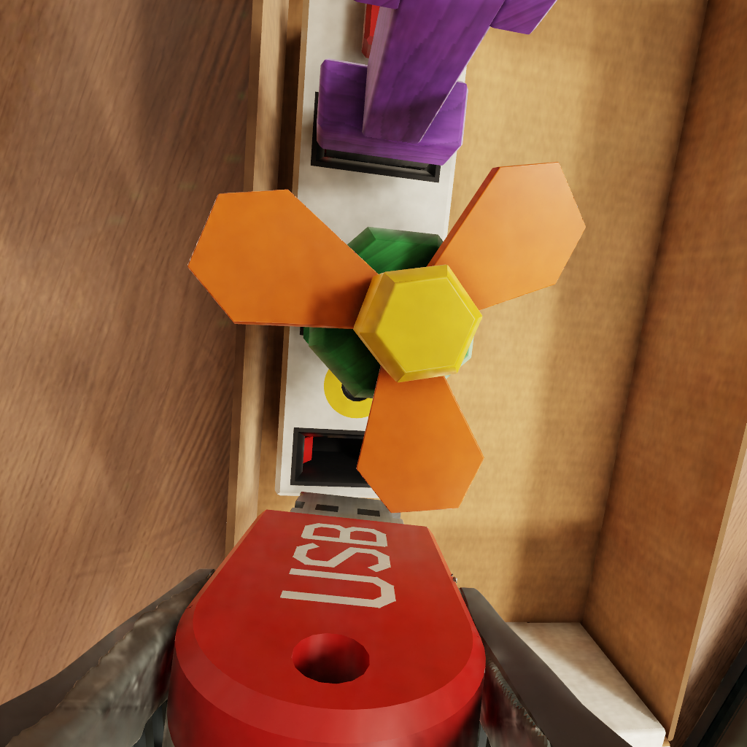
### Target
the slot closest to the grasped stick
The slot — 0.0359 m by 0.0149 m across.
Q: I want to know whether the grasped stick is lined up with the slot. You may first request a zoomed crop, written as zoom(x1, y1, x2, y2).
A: zoom(140, 307, 580, 747)
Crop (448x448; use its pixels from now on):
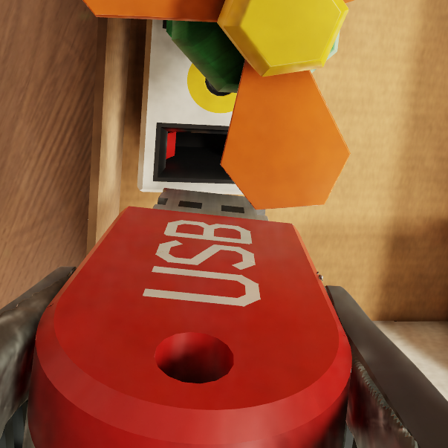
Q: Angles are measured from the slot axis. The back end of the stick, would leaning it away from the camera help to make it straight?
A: Yes
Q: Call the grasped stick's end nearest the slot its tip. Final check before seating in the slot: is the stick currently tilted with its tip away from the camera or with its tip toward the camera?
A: It is tilted with its tip 12° away from the camera.
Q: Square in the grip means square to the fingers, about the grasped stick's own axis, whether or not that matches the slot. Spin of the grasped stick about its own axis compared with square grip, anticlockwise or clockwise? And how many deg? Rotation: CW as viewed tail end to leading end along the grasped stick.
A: 2° clockwise
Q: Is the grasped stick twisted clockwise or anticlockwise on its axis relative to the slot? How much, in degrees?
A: 2° clockwise
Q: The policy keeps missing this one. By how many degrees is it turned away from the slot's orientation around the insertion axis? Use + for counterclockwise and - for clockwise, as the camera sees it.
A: -2°
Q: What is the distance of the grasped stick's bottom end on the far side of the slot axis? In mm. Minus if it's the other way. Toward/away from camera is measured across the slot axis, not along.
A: 16
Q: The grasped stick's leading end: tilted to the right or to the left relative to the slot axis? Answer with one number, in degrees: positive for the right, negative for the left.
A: 4
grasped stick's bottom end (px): [211, 210]
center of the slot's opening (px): [215, 154]
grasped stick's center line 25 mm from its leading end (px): [208, 236]
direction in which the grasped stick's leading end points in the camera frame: [-0.03, 0.02, 1.00]
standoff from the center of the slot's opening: 10 mm
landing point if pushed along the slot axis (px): [209, 197]
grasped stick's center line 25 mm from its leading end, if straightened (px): [217, 252]
